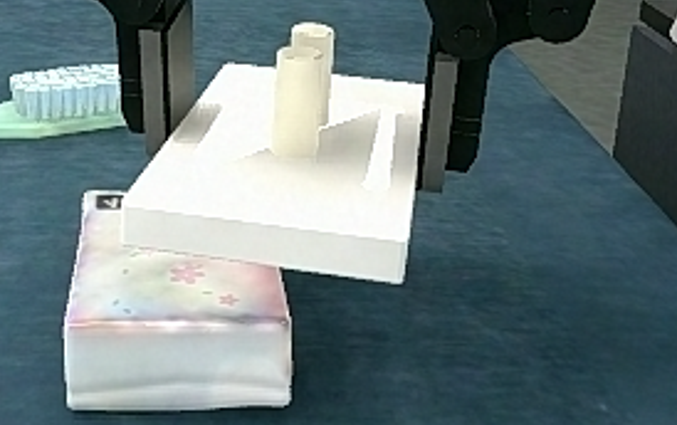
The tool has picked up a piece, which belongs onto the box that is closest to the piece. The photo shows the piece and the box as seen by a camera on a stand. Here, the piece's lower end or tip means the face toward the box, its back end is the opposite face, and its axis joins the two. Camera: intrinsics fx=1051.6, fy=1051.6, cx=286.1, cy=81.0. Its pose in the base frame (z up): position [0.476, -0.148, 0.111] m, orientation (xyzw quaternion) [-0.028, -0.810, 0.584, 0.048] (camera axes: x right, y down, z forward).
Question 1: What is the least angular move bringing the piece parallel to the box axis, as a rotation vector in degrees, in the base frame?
[1, 1, 0]
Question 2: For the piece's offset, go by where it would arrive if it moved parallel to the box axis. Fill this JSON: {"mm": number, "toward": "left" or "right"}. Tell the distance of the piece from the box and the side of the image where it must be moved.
{"mm": 29.8, "toward": "left"}
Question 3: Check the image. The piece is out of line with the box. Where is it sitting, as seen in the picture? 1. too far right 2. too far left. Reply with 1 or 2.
1
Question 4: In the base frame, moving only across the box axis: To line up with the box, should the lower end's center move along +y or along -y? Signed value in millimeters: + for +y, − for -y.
-8.4
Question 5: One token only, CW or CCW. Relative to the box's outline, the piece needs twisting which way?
CCW
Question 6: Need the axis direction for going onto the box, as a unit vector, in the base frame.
[0.00, 0.00, -1.00]
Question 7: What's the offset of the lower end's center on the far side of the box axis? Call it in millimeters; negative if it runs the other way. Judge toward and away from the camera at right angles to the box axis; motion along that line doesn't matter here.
-6.3
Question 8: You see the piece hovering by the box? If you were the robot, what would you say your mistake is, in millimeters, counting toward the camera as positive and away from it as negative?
+6.3 mm
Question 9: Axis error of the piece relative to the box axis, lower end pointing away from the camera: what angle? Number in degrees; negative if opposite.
+1
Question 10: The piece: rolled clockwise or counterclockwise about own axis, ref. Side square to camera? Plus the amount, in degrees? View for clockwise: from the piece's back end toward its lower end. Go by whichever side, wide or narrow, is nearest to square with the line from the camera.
8 degrees clockwise
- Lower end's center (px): [296, 171]
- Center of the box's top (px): [176, 246]
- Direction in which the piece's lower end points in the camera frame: [-0.06, 0.95, 0.32]
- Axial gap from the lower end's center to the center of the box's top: 24.8 mm
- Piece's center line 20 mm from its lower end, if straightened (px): [300, 95]
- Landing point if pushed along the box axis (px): [291, 261]
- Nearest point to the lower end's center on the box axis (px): [177, 158]
